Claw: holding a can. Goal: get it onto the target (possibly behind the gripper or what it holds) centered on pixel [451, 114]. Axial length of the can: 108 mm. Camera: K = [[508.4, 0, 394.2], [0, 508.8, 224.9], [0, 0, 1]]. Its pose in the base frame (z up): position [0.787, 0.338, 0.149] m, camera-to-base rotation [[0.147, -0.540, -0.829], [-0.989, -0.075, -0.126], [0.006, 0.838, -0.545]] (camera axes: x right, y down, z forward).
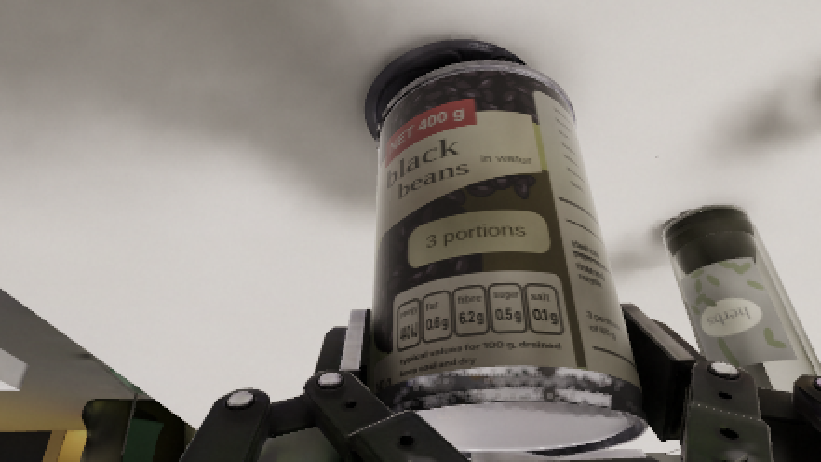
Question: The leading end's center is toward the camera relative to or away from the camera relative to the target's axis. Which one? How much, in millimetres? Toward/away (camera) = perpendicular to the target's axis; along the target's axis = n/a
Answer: Away, 5 mm

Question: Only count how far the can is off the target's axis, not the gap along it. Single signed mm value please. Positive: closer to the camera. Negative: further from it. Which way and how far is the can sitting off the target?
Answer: -5

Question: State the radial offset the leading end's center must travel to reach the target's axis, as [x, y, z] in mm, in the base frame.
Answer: [2.4, 8.9, 0.0]

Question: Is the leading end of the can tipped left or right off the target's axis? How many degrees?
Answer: Right, 1 degree

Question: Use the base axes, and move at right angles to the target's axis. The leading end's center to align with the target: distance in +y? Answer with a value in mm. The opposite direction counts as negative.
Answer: 9

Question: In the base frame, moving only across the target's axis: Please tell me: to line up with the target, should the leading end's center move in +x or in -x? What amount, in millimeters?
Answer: +x, 2 mm

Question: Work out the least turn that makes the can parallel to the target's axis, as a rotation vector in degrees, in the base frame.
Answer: [1, 0, 0]

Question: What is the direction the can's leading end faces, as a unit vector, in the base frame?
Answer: [-0.01, -0.02, -1.00]

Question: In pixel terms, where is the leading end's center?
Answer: [473, 139]

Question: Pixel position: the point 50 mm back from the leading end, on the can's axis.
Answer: [484, 251]

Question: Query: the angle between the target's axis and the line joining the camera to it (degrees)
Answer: 45 degrees

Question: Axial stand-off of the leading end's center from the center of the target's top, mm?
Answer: 9 mm

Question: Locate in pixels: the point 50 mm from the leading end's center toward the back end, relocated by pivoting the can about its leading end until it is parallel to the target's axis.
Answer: [487, 251]

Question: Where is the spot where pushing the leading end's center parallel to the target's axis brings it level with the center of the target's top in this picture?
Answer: [471, 121]

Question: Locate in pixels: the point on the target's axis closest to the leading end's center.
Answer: [452, 132]
